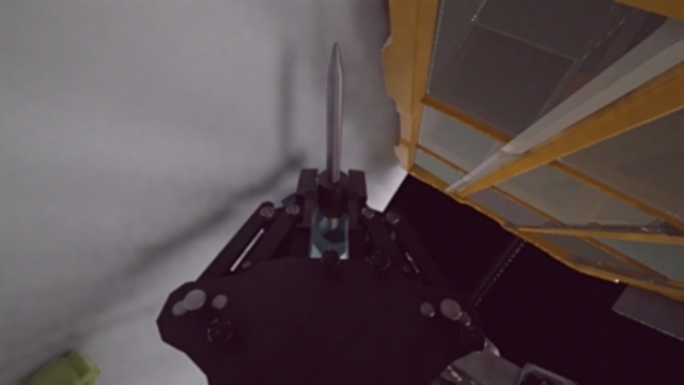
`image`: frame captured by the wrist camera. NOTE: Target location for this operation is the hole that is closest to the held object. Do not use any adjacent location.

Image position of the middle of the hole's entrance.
(336, 227)
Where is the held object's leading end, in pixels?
(331, 227)
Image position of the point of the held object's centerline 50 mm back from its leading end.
(333, 149)
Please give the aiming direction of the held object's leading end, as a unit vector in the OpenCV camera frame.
[-0.04, 0.73, 0.68]
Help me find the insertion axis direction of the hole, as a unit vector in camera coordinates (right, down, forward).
[-0.04, 0.49, 0.87]
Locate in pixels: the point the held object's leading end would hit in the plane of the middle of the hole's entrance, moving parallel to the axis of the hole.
(331, 228)
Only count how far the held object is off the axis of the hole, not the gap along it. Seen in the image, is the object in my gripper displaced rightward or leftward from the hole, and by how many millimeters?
Leftward, 2.3 mm
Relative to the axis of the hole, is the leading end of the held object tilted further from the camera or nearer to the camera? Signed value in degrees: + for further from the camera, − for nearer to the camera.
-17.6
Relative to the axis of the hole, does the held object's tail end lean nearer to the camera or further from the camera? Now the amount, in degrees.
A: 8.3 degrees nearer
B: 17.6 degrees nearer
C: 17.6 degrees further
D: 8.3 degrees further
C
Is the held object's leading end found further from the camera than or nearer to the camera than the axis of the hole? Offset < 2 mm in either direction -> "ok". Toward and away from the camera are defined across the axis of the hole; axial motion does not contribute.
ok
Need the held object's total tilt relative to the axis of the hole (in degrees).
17.6 degrees
